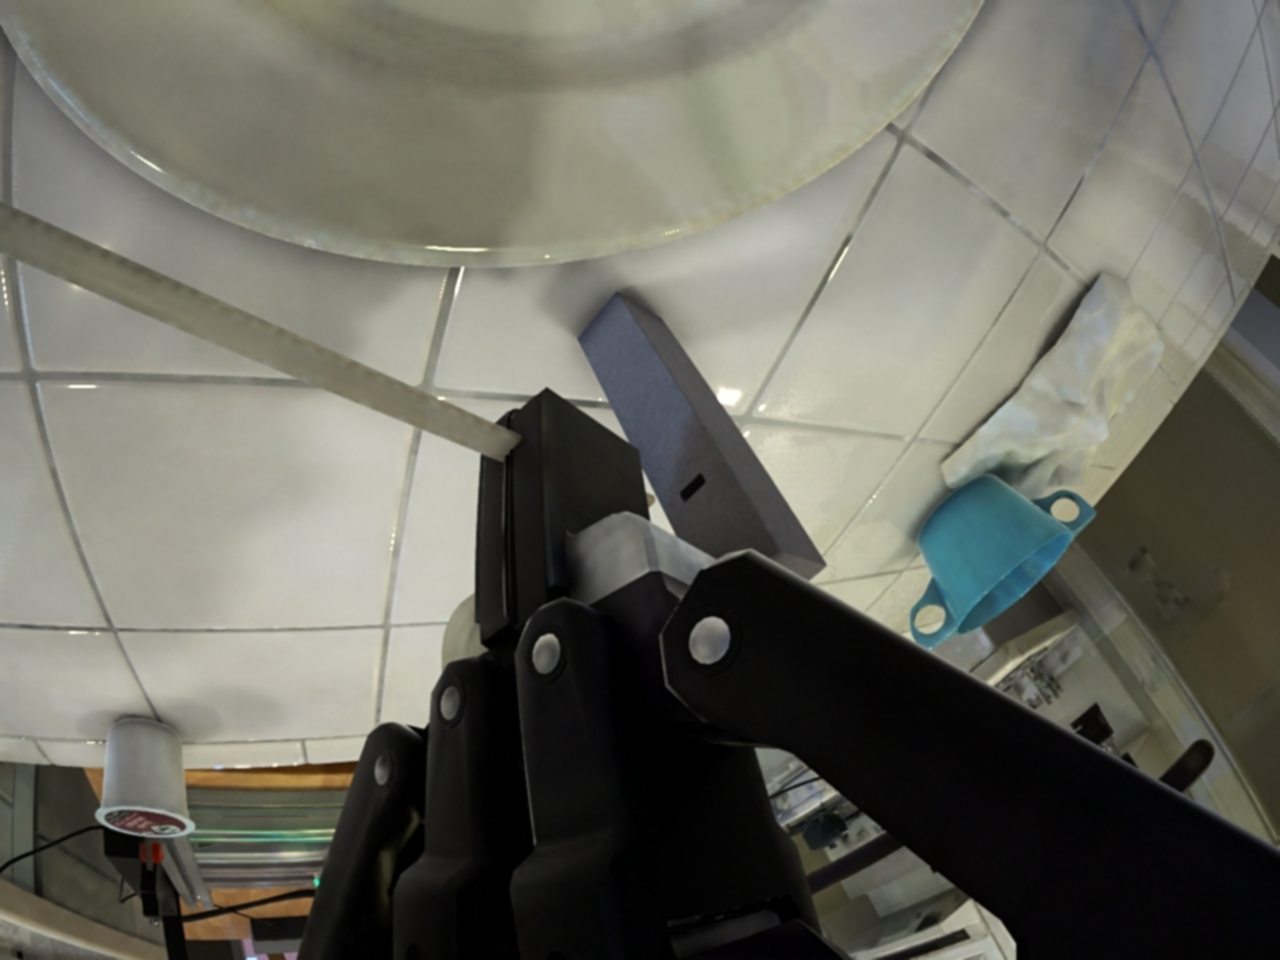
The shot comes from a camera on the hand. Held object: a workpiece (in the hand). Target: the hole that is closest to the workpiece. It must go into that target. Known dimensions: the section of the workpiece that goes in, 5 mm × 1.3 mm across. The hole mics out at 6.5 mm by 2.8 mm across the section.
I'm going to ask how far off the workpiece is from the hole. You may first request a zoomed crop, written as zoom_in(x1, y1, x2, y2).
zoom_in(580, 460, 730, 610)
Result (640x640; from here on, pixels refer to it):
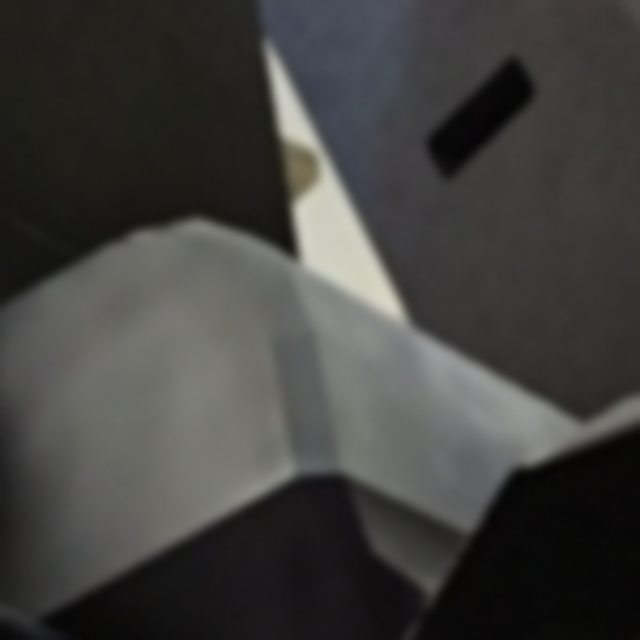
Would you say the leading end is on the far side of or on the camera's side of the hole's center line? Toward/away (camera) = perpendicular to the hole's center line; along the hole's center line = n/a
Camera's side
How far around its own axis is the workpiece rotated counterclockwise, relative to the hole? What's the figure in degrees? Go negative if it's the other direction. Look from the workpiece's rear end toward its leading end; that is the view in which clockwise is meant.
+2
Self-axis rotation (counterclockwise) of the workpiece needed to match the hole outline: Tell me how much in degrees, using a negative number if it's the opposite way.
-2
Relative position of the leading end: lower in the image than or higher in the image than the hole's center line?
Lower
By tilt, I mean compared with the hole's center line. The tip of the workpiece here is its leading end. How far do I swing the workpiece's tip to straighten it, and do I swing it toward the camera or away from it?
5°, toward the camera
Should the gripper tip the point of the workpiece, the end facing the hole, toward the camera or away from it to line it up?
Toward the camera
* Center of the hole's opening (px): x=479, y=118
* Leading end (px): x=285, y=196
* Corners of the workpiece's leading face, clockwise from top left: x=240, y=222, x=319, y=148, x=331, y=170, x=251, y=244
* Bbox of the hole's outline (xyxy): [422, 50, 539, 185]
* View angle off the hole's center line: 42°
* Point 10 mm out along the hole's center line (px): x=335, y=64
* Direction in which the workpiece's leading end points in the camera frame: [0.61, 0.28, 0.75]
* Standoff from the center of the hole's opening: 12.5 mm
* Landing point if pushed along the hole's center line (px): x=472, y=254
